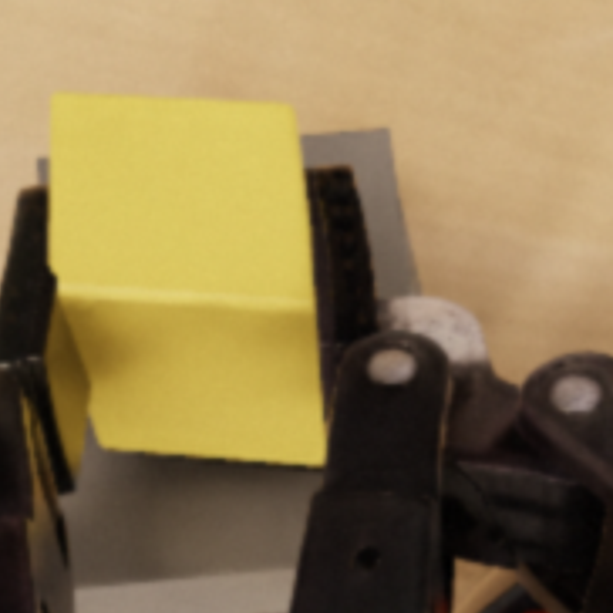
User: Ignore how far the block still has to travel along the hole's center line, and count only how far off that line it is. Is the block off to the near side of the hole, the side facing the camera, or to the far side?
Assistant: near
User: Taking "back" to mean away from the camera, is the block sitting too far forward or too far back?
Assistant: too far forward
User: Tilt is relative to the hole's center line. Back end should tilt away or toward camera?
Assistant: toward
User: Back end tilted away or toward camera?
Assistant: away
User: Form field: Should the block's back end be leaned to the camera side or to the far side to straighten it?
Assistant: The back end should be leaned 11° to the camera side.
